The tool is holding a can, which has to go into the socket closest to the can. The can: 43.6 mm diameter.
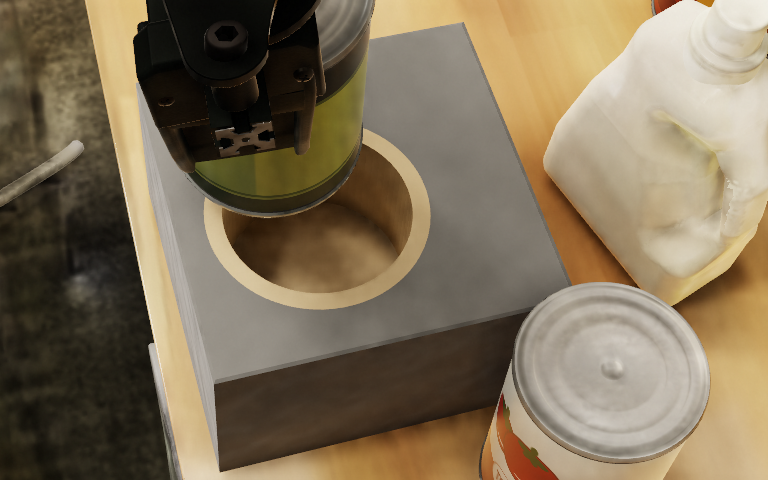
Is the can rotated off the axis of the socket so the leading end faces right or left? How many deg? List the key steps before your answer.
Leading end at (268, 134)
10 mm back along its center line: (267, 112)
If it were straight, that would be at (268, 107)
The difference has a component of 0.6 px left
At about 4.47 px/mm, that's 0.6 / 4.47 = 0.1 mm
Its upper end leans asin(0.1 / 10) = 1° that way, so its leading end points right
So: 1° right
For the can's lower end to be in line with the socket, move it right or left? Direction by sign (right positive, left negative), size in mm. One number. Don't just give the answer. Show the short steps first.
Leading end at (268, 134), socket at (317, 210)
Gap along the axis ≈ 16.3 mm
Pushed straight in, it lands at (268, 173)
Its miss has a component of 50.8 px left
Scale that way ≈ 4.2 px/mm
Offset = 50.8 / 4.2 = 12.1 mm
So: 12.1
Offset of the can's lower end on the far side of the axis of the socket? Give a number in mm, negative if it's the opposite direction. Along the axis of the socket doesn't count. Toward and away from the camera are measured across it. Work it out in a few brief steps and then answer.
Leading end at (268, 134), socket at (317, 210)
Gap along the axis ≈ 16.3 mm
Pushed straight in, it lands at (268, 173)
Its miss has a component of 34.9 px away from the camera
Scale that way ≈ 3.49 px/mm
Offset = 34.9 / 3.49 = 10.0 mm
So: 10.0
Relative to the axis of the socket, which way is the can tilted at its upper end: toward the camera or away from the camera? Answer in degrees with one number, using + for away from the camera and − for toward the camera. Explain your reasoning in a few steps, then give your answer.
Leading end at (268, 134)
10 mm back along its center line: (267, 112)
If it were straight, that would be at (268, 107)
The difference has a component of 4.6 px toward the camera
At about 3.58 px/mm, that's 4.6 / 3.58 = 1.3 mm
Its upper end leans asin(1.3 / 10) = 7° that way, so its leading end points away from the camera
So: -7
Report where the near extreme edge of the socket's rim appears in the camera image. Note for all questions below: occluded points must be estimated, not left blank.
(316, 293)
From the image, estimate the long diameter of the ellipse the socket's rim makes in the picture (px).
191
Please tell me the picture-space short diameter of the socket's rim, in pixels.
159
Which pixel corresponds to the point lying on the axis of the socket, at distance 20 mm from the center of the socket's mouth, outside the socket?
(320, 162)
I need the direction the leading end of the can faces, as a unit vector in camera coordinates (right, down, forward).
[-0.06, 0.41, 0.91]
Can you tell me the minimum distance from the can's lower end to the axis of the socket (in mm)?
15.7
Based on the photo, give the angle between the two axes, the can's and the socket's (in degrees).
7
